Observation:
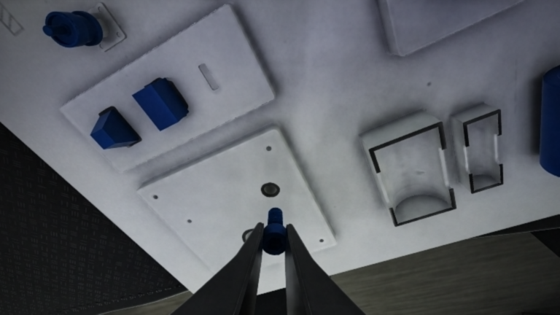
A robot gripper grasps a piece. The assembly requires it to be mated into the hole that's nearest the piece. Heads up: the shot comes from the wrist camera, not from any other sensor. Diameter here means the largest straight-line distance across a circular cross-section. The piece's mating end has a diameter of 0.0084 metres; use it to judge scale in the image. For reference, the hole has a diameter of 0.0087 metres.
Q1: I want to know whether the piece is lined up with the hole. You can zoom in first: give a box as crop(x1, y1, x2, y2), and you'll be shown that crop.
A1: crop(210, 170, 340, 300)
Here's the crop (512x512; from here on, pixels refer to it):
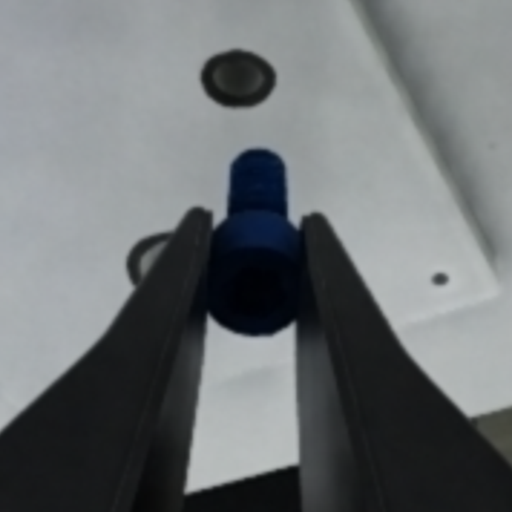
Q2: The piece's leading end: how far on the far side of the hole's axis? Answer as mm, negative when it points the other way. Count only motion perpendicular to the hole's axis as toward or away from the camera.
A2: -3
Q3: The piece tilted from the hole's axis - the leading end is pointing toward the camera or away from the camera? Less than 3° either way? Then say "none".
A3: away
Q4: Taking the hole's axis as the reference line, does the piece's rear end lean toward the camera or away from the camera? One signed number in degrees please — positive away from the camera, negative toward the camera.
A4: -13
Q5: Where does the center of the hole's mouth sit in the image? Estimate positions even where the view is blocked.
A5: [238, 79]
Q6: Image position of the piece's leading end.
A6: [258, 171]
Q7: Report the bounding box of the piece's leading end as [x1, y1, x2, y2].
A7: [230, 146, 285, 195]
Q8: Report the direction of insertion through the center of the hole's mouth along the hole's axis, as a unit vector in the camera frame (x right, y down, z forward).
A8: [0.02, -0.50, 0.87]
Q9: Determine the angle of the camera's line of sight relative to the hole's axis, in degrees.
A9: 38°
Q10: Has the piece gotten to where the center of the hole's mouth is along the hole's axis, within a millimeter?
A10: no
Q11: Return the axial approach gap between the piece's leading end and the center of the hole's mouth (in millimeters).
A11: 26 mm
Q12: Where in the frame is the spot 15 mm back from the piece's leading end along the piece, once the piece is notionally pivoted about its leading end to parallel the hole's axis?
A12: [253, 249]
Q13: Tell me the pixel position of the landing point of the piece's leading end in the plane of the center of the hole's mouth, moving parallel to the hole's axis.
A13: [263, 66]
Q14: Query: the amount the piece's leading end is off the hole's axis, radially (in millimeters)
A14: 5 mm
